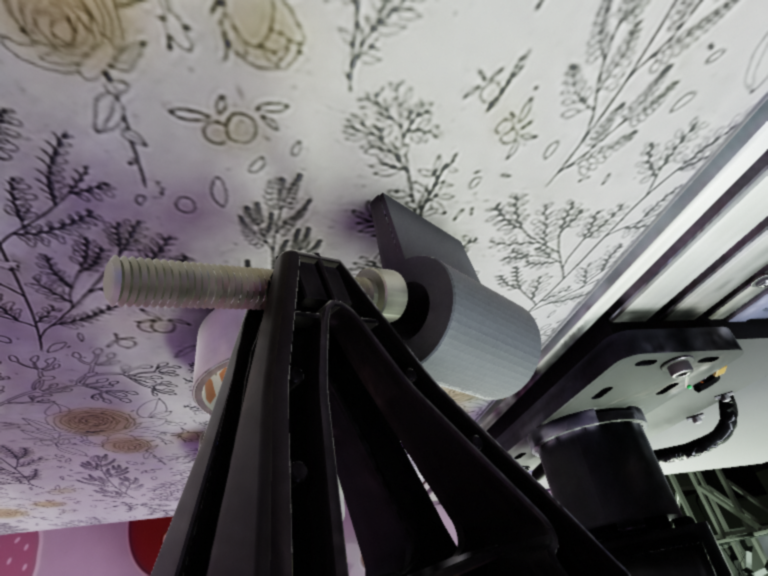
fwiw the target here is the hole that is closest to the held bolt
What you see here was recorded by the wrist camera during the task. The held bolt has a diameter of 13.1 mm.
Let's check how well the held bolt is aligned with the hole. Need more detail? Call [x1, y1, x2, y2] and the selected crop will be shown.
[180, 130, 480, 430]
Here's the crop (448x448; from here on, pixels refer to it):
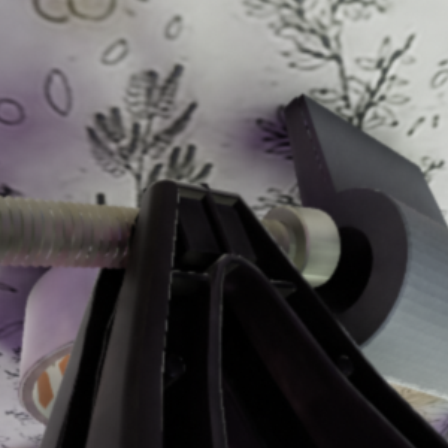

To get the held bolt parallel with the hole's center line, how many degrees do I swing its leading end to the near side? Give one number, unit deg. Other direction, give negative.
+7

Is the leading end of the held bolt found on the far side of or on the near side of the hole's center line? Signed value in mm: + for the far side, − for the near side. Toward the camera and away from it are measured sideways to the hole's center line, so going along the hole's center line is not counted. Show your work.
Leading end at (314, 248), hole at (336, 270)
Gap along the axis ≈ 4.4 mm
Pushed straight in, it lands at (332, 256)
Its miss has a component of 10.1 px to the far side
Scale that way ≈ 3.93 px/mm
Offset = 10.1 / 3.93 = 2.6 mm
Final answer: +2.6

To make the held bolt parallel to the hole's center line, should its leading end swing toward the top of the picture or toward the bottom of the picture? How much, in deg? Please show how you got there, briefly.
Leading end at (314, 248)
30 mm back along its center line: (161, 239)
If it were straight, that would be at (164, 182)
The difference has a component of 53.3 px toward the bottom of the picture
At about 7.19 px/mm, that's 53.3 / 7.19 = 7.4 mm
Its tail end leans asin(7.4 / 30) = 14° that way, so its leading end points toward the top of the picture
Final answer: down, 14°

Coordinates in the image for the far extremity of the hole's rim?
(309, 258)

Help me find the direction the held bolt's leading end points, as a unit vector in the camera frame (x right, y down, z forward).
[0.71, 0.05, 0.70]
